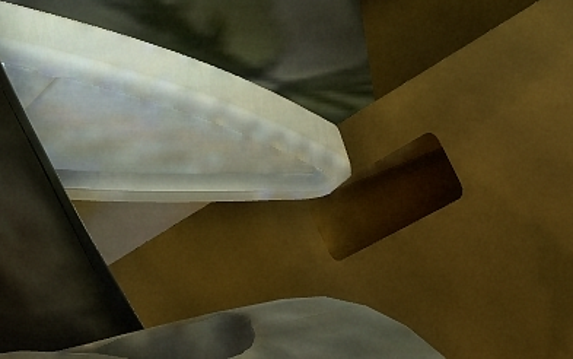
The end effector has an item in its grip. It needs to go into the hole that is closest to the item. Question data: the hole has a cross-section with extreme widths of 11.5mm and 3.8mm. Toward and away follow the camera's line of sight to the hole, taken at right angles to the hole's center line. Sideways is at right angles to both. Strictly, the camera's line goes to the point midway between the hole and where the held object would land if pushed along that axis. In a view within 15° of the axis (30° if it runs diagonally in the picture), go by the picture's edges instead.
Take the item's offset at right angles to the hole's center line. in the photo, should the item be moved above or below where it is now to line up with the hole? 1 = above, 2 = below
2
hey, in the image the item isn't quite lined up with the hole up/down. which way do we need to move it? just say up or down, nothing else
down
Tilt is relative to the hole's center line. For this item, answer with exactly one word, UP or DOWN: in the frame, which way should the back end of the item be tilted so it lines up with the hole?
DOWN
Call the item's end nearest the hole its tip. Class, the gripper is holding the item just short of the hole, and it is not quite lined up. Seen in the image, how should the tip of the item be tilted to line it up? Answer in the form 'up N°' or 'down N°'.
up 22°
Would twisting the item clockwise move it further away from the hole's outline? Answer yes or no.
No
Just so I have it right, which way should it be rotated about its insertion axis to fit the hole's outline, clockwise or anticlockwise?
Clockwise
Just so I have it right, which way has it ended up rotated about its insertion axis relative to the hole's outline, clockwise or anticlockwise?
Anticlockwise
